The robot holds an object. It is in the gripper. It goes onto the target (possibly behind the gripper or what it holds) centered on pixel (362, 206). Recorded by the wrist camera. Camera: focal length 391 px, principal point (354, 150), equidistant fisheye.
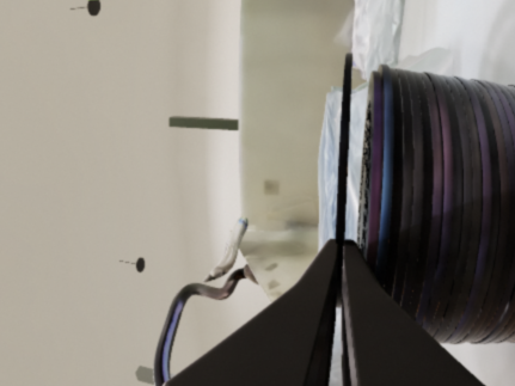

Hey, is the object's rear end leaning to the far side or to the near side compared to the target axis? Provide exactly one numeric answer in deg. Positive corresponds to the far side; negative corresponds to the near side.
-0.1
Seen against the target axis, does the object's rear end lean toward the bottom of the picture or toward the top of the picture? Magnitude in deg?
Down, 1.1 deg
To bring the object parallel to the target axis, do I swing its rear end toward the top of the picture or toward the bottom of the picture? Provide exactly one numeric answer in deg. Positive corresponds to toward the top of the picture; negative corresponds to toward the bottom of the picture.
1.1
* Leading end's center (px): (347, 180)
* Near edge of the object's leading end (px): (346, 174)
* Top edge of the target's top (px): (369, 75)
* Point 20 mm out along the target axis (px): (308, 202)
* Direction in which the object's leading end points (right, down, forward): [1.00, 0.04, 0.01]
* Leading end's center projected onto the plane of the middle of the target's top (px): (362, 181)
